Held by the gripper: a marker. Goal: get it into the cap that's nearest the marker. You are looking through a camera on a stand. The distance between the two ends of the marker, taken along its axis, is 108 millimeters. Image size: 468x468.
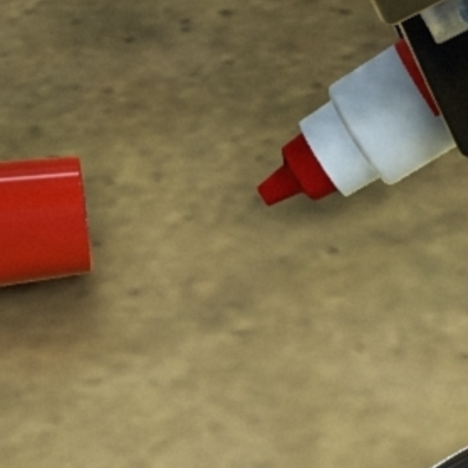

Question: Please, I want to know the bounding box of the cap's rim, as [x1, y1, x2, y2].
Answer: [80, 167, 91, 261]
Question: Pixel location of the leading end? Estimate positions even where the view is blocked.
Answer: (263, 196)
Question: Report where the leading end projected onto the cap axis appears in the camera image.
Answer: (263, 194)
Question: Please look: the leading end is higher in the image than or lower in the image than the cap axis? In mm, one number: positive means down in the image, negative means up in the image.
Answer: 0.3
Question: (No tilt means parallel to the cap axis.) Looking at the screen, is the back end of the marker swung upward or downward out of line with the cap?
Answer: upward
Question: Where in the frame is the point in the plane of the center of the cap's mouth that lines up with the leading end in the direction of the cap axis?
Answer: (86, 216)
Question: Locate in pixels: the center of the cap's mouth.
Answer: (85, 214)
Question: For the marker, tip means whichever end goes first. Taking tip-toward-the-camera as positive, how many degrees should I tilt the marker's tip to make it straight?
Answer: 11.8 degrees
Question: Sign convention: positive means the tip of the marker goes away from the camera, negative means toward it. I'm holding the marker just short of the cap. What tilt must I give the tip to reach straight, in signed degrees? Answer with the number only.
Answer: -11.8
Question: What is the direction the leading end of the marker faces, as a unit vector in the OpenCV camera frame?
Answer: [-0.83, 0.52, 0.18]
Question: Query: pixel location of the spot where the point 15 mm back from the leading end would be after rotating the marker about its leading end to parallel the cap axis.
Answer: (368, 184)
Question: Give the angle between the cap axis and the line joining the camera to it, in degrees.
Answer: 89.6
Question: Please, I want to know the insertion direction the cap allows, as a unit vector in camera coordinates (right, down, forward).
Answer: [-0.99, 0.11, -0.01]
